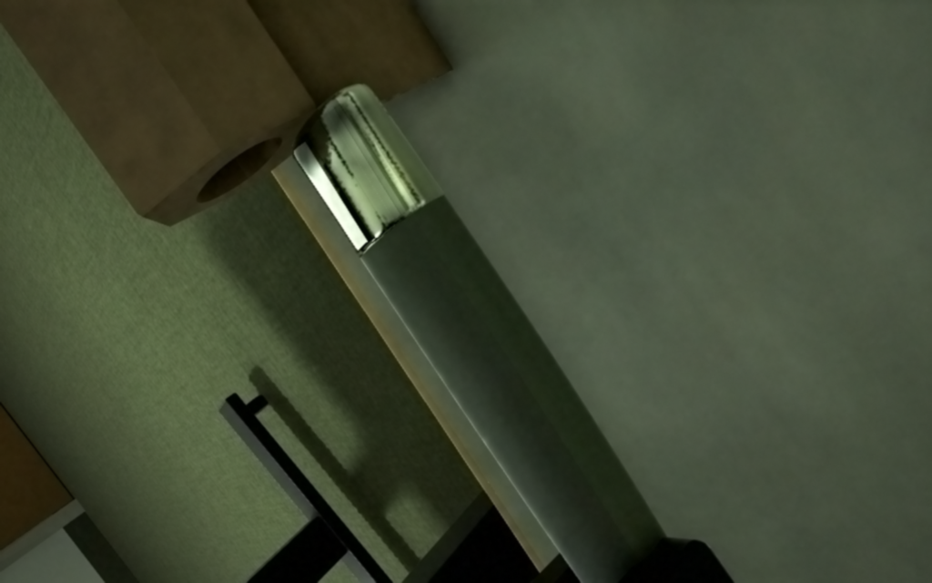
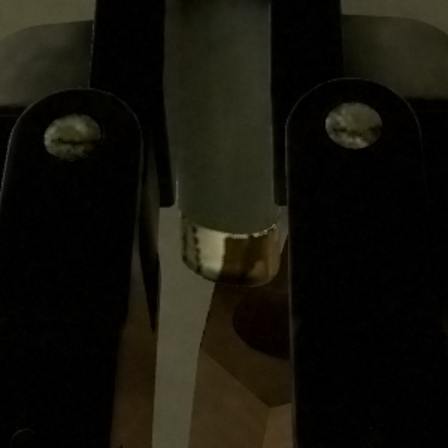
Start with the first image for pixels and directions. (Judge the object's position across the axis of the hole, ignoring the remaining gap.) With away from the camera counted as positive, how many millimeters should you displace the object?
4.5 mm

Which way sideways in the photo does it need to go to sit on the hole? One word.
left

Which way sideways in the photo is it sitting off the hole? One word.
right

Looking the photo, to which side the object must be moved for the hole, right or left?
Left

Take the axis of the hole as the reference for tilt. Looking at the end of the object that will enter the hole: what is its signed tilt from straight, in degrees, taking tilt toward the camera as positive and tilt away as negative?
-5°
